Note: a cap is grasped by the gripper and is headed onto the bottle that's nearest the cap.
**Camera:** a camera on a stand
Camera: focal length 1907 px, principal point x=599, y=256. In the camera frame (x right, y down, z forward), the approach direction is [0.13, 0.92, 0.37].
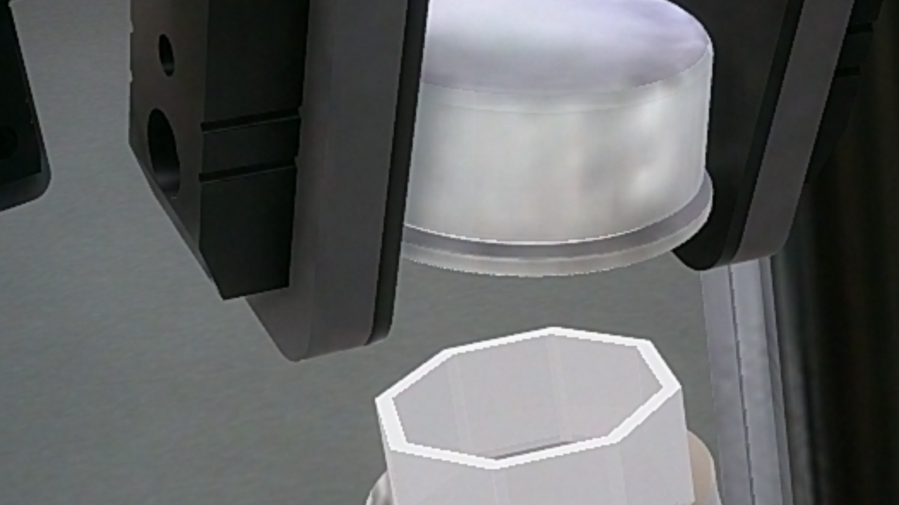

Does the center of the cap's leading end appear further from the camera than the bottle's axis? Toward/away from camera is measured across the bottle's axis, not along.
yes

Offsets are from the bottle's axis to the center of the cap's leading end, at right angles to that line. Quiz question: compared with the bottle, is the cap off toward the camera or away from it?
Away from it

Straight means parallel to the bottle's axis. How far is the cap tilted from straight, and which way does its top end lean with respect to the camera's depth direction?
5 degrees, top end toward the camera

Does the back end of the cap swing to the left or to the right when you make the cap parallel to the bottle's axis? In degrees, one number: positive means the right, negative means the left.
-10

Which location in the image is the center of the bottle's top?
x=525, y=392

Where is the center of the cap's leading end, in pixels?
x=514, y=190

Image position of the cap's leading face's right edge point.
x=709, y=192

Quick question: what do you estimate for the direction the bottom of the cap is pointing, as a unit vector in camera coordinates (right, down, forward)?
[-0.06, 0.90, 0.43]

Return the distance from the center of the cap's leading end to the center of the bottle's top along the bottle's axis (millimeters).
17 mm

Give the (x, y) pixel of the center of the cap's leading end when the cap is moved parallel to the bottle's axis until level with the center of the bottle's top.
x=544, y=385
